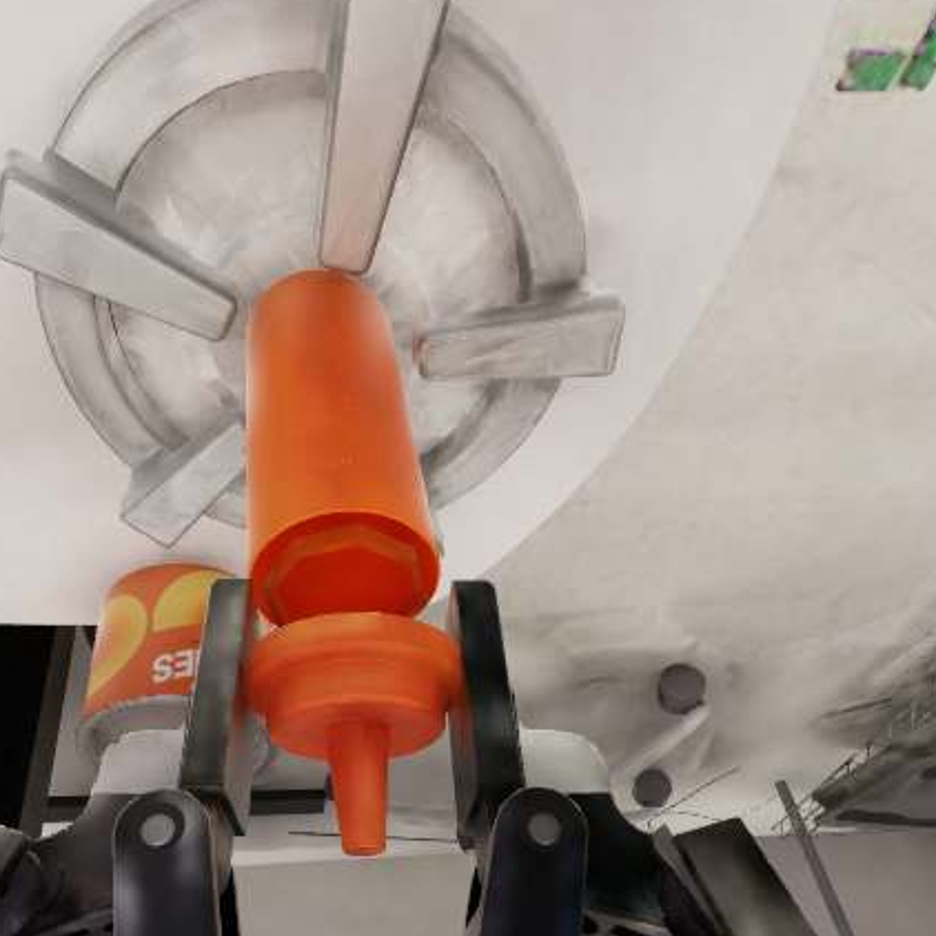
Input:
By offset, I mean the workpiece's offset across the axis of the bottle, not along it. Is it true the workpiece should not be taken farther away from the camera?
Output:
No
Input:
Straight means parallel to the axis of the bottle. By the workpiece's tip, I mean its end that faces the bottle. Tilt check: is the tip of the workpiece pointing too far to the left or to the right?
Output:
right
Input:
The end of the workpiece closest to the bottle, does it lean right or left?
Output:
It leans right.
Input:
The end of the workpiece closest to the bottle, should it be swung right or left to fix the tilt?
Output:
It should be swung left.
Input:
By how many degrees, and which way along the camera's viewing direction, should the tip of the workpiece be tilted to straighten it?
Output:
10.6° away from the camera
